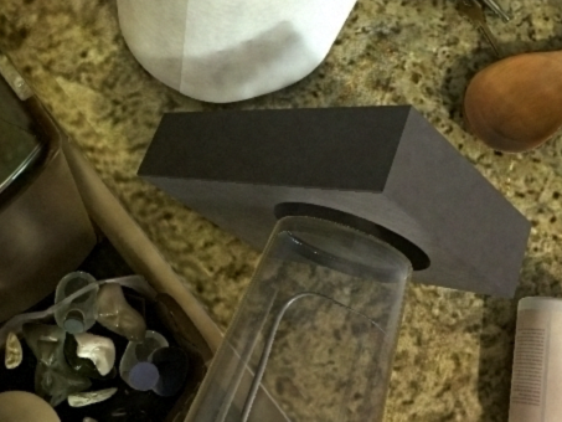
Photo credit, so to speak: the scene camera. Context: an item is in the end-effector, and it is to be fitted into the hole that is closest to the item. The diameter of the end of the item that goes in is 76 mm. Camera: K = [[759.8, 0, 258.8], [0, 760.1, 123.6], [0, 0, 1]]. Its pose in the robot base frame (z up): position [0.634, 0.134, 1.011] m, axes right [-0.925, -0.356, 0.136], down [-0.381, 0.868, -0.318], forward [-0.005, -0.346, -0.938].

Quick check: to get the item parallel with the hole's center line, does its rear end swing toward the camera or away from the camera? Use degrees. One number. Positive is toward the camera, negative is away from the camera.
0.4

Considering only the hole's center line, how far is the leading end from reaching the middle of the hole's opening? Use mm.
2.1 mm

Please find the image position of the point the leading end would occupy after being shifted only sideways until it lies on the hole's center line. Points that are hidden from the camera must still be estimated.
(348, 241)

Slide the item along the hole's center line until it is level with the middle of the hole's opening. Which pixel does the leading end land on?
(345, 239)

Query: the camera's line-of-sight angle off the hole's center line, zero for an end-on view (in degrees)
75.3

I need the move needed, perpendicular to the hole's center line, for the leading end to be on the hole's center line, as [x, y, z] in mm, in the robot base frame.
[-0.7, 0.0, 5.0]

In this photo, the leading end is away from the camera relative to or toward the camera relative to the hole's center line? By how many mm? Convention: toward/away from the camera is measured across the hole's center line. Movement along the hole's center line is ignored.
Unclear from this view: somewhere between 3.0 mm toward and 8.0 mm away. I'd look again from closer, or from another side.

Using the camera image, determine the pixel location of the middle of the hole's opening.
(349, 237)

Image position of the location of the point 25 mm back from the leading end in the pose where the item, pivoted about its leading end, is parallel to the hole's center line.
(328, 289)

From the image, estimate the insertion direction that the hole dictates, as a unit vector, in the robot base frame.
[0.00, -1.00, 0.00]

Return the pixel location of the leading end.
(344, 242)

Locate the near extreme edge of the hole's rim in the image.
(357, 216)

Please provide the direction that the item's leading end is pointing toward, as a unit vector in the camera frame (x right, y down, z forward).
[0.34, -0.88, 0.34]

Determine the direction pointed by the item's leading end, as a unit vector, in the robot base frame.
[0.01, -1.00, 0.00]

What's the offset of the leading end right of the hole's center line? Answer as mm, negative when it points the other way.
-1.6

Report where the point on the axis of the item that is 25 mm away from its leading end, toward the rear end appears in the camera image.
(329, 289)

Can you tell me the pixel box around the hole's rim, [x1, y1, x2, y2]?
[272, 202, 430, 271]
